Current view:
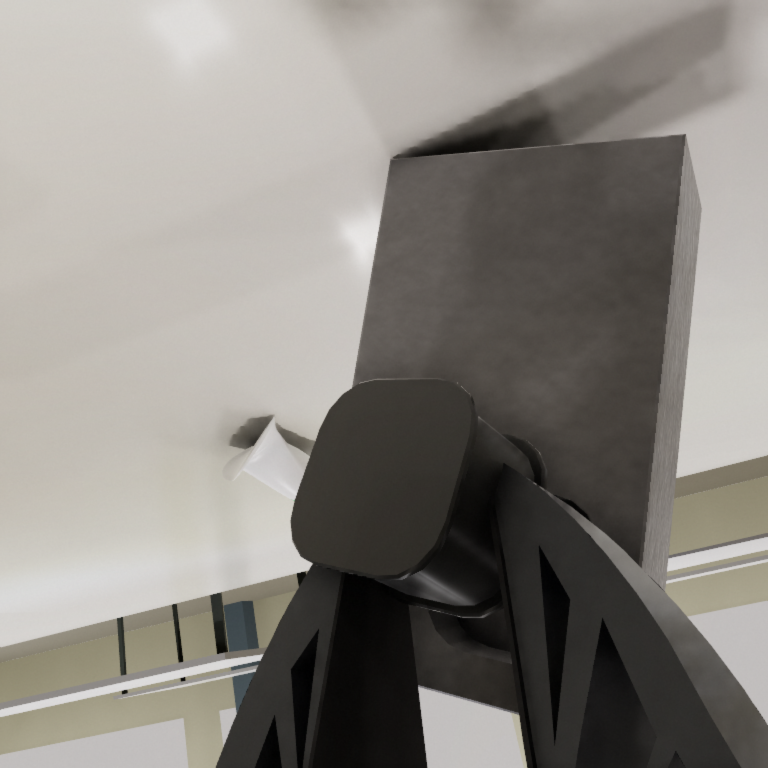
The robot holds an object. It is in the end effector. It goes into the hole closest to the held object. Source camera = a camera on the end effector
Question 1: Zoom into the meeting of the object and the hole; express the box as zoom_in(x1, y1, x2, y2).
zoom_in(250, 300, 650, 700)
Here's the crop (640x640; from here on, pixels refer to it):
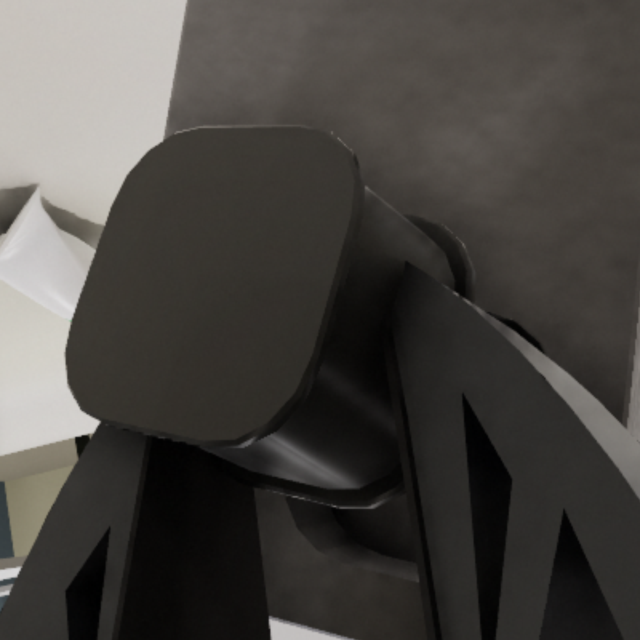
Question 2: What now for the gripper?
Tilt the object's rear end 14 degrees toward the bottom of the picture and 13 degrees to the near side, pivoting on its leading end. Move the object 7.6 mm toward the bottom of the picture and 1.4 mm to the far side. Then slide it straight in.
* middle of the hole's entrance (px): (414, 437)
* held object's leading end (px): (338, 355)
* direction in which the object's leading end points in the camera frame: [0.60, 0.44, 0.67]
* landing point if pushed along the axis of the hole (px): (429, 370)
